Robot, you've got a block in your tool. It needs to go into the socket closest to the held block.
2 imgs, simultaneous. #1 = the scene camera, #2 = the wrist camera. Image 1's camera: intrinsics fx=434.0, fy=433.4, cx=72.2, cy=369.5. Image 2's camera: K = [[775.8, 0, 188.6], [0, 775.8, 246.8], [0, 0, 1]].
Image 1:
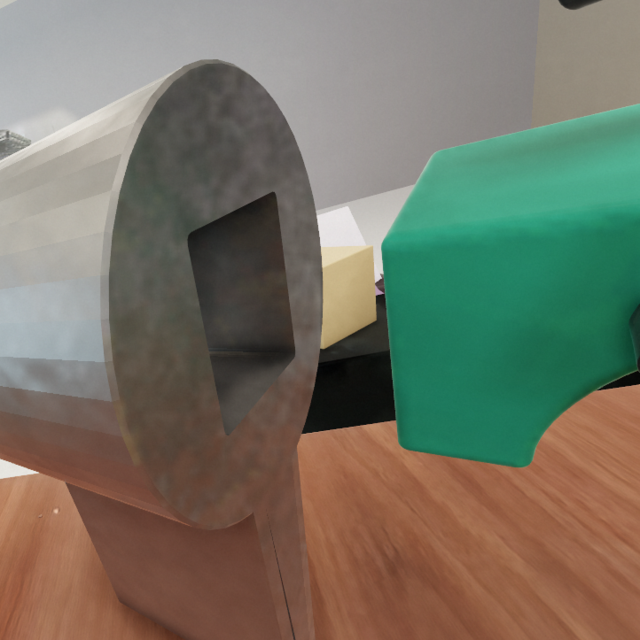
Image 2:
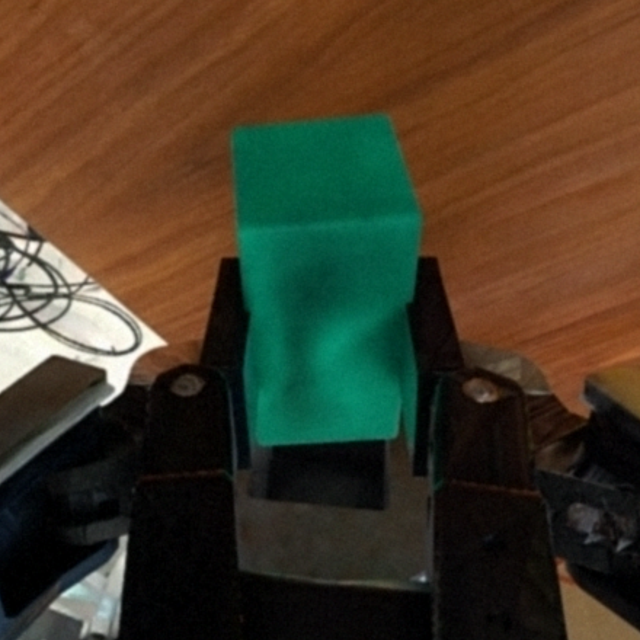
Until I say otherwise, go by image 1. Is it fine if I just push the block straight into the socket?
No. Turn the block 10 degrees clockwise, as seen from its back end. Then slide it straight in.
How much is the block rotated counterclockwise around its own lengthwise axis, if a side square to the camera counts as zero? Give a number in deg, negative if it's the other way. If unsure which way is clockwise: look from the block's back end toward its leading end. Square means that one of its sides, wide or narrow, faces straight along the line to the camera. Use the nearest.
+29
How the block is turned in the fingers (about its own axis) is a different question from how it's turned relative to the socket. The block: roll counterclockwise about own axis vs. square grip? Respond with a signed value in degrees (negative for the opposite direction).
+6
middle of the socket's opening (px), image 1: (252, 307)
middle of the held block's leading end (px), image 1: (413, 298)
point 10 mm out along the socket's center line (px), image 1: (316, 304)
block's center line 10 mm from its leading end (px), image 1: (520, 294)
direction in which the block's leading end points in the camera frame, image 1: [-0.68, -0.07, 0.73]
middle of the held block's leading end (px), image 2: (319, 386)
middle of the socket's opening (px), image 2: (320, 441)
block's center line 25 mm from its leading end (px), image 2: (319, 308)
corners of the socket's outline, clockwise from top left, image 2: (261, 381), (389, 389), (390, 511), (246, 498)
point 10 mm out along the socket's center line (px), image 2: (319, 417)
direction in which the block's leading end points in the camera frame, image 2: [0.11, 0.73, 0.67]
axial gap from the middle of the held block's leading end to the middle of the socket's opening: 21.9 mm
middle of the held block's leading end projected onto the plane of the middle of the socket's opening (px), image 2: (321, 442)
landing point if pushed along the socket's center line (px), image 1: (251, 307)
